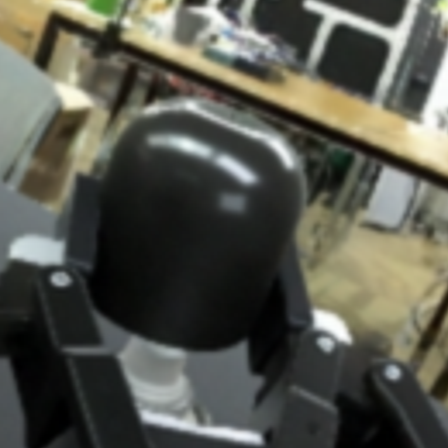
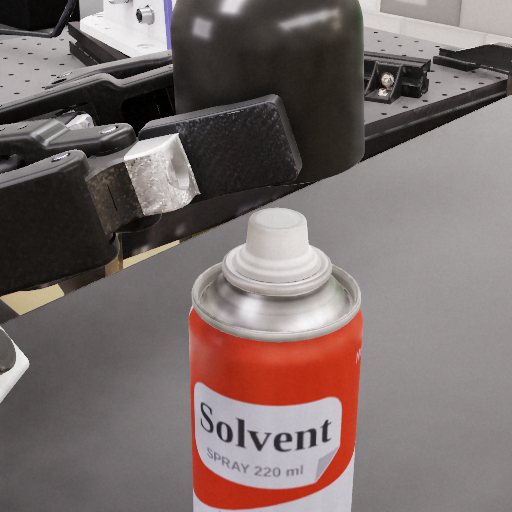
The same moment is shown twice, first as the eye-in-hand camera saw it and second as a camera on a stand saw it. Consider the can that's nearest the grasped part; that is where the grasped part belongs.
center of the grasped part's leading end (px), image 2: [271, 152]
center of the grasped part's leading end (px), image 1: [161, 292]

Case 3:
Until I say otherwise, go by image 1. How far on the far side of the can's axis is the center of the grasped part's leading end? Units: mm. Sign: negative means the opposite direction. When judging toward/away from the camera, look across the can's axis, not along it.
-5.1
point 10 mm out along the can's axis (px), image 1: [173, 314]
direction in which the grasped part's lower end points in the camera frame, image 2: [0.04, 0.90, 0.44]
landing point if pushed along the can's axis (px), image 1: [140, 343]

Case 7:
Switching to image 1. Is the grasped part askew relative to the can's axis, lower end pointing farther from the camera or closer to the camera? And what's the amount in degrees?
3° farther
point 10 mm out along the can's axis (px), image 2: [278, 185]
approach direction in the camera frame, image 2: [-0.01, 0.89, 0.45]
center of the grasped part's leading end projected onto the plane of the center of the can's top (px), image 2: [270, 208]
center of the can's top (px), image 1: [160, 342]
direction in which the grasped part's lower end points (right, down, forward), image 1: [-0.32, 0.92, 0.22]
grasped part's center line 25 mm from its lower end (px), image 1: [194, 214]
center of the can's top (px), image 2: [277, 218]

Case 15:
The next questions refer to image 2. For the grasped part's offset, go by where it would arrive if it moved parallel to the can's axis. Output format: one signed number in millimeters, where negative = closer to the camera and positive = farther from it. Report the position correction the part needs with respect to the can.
-7.0

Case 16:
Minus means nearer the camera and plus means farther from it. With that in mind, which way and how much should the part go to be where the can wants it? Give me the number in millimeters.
-7.0 mm

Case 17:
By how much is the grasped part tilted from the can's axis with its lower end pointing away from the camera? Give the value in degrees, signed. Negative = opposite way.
-1
